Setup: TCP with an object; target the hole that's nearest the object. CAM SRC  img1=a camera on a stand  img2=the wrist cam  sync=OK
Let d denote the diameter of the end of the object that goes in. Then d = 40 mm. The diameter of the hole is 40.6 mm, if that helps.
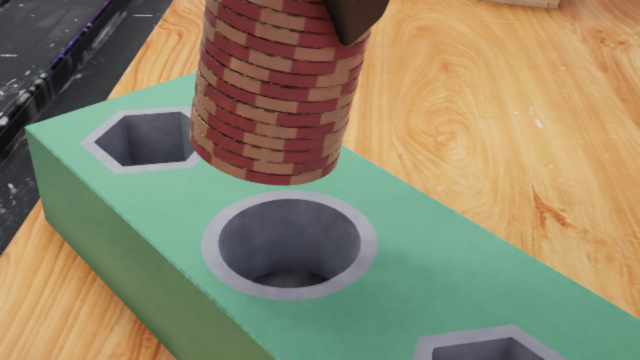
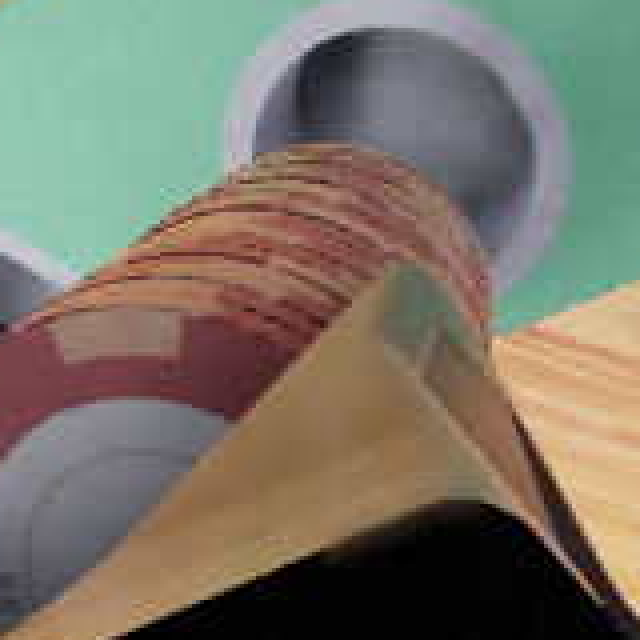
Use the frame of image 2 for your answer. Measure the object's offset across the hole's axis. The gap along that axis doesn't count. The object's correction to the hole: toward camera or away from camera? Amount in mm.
Toward camera, 6.8 mm.
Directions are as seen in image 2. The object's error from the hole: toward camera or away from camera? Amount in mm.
Away from camera, 6.8 mm.
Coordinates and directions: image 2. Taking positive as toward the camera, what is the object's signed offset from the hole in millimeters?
-6.8 mm
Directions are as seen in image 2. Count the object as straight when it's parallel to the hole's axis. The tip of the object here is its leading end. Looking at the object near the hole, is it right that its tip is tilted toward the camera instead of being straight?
No
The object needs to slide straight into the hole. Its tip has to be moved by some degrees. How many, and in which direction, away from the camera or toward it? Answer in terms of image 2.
10 degrees, toward the camera.
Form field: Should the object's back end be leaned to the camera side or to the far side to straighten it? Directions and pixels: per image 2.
The back end should be leaned 10° to the far side.
